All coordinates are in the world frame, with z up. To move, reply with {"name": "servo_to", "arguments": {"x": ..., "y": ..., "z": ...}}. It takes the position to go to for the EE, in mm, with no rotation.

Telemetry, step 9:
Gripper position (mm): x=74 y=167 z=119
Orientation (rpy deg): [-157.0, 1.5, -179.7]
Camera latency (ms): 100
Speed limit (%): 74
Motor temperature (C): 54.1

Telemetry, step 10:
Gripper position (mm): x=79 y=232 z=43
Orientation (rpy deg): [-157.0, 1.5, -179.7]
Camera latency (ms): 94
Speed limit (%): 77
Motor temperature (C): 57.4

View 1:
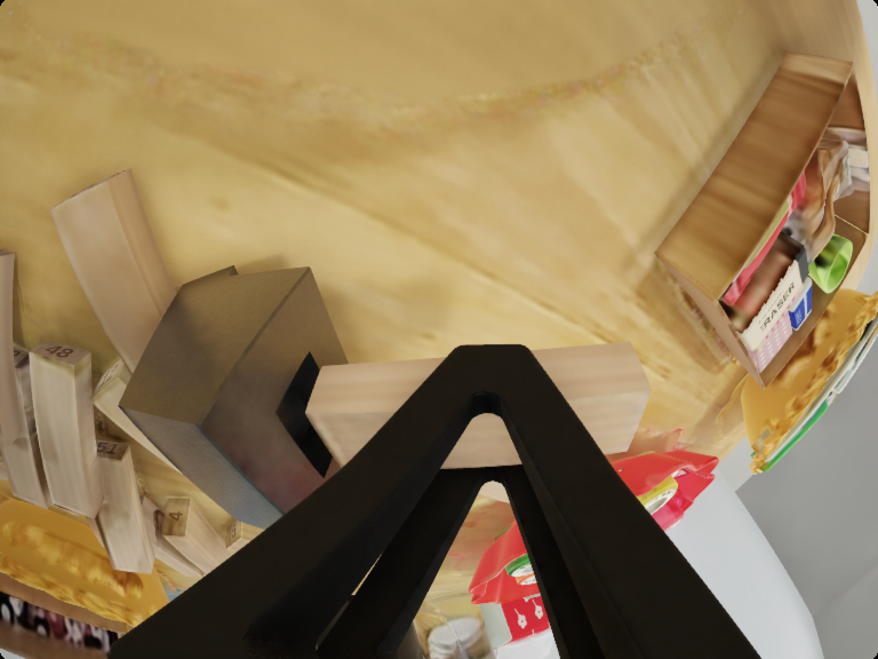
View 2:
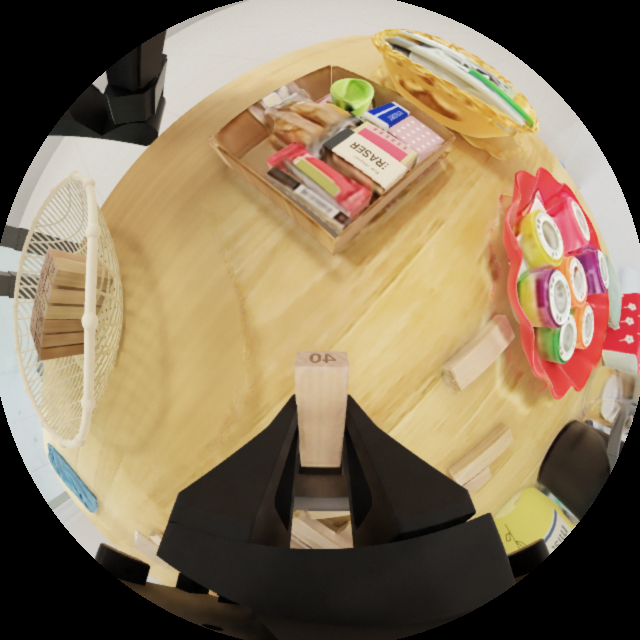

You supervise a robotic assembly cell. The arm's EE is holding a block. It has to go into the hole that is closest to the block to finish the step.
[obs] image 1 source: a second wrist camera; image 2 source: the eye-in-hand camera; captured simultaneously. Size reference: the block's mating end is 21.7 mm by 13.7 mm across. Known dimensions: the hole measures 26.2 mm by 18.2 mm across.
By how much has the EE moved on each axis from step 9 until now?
x=5 y=65 z=-76
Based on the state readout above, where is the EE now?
x=79 y=232 z=43
